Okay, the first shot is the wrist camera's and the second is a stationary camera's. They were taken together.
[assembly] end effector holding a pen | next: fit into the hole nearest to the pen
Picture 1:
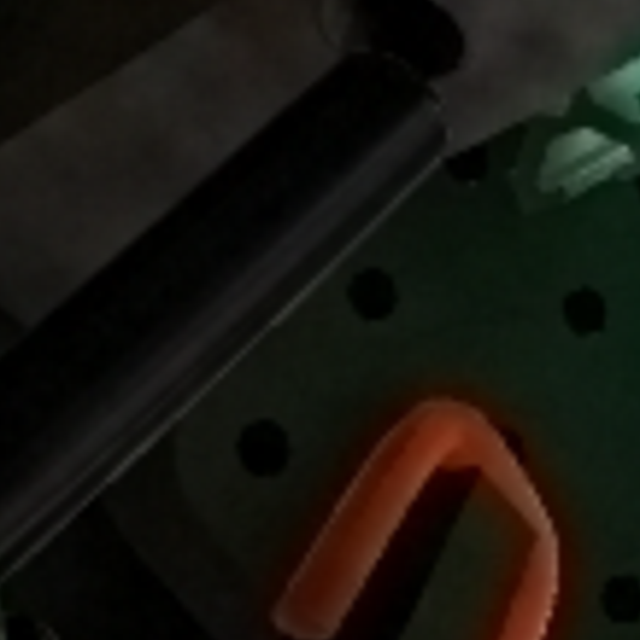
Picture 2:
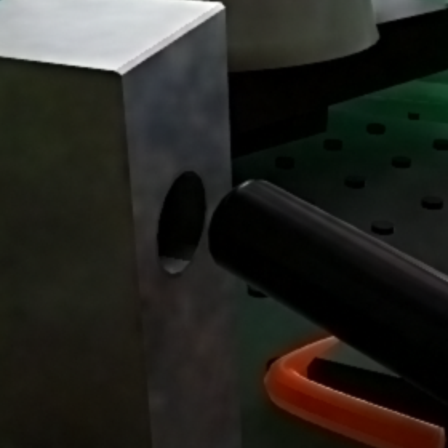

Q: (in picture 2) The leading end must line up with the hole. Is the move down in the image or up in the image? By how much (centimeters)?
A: 0.1 cm down
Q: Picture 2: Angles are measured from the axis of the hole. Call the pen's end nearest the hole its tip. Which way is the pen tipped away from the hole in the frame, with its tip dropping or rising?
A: rising
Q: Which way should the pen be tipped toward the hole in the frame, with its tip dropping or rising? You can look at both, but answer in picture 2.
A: dropping
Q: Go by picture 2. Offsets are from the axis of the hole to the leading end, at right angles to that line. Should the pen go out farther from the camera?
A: No
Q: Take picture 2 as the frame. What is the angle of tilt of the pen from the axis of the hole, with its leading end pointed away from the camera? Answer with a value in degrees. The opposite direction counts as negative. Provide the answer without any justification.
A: 15
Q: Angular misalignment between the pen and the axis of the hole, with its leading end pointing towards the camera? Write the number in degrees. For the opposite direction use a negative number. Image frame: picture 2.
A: -15
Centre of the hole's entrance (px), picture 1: [392, 31]
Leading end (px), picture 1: [400, 98]
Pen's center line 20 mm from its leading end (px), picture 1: [237, 252]
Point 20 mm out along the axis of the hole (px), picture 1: [319, 236]
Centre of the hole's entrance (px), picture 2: [182, 222]
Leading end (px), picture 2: [234, 219]
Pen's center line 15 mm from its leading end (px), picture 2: [339, 277]
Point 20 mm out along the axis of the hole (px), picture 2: [356, 253]
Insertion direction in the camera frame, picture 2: [-0.92, -0.15, 0.36]
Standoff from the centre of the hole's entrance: 0.5 cm
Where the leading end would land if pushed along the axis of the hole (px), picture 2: [192, 211]
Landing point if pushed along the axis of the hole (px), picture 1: [417, 49]
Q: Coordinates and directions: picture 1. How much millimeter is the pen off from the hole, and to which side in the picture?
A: 2 mm to the right
